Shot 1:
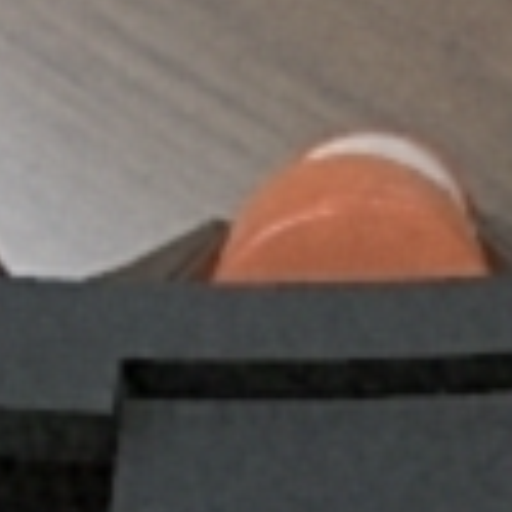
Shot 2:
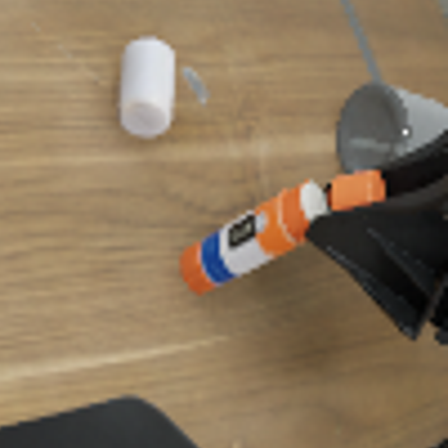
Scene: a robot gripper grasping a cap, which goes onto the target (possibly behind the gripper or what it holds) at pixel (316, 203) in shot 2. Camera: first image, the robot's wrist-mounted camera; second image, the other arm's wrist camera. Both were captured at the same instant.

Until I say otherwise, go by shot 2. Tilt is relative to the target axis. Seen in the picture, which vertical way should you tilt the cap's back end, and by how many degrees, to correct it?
Up, 17°

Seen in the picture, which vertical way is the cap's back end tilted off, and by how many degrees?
Down, 17°

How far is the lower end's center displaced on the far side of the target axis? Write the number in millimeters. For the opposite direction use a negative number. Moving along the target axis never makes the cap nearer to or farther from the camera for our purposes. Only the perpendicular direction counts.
0.9

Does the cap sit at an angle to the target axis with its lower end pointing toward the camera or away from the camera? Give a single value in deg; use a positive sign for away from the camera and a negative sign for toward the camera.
-9

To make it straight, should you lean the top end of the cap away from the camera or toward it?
toward
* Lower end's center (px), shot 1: (352, 274)
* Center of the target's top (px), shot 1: (369, 226)
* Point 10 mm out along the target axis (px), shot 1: (365, 215)
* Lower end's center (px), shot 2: (339, 206)
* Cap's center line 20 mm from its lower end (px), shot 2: (372, 200)
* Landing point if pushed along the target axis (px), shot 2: (322, 216)
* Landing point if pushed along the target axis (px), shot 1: (357, 283)
